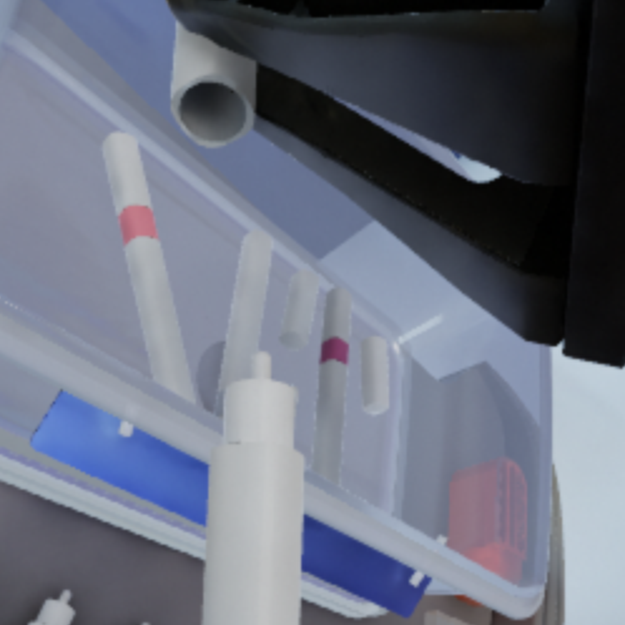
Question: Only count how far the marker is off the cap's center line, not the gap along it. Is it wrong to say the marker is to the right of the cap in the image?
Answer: No
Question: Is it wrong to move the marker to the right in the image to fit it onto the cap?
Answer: Yes
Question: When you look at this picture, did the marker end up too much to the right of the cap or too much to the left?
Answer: right
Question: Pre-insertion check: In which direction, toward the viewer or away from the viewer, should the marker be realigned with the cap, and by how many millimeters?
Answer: Away from the viewer, 1 mm
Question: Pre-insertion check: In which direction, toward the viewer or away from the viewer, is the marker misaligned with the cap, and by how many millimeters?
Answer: Toward the viewer, 1 mm
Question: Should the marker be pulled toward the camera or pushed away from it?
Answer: pushed
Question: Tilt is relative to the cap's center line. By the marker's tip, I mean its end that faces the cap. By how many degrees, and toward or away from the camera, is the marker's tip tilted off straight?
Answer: 7 degrees, toward the camera.
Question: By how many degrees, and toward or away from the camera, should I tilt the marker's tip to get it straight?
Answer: 7 degrees, away from the camera.
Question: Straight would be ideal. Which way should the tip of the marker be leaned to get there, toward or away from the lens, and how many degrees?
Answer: Away from the lens, 7°
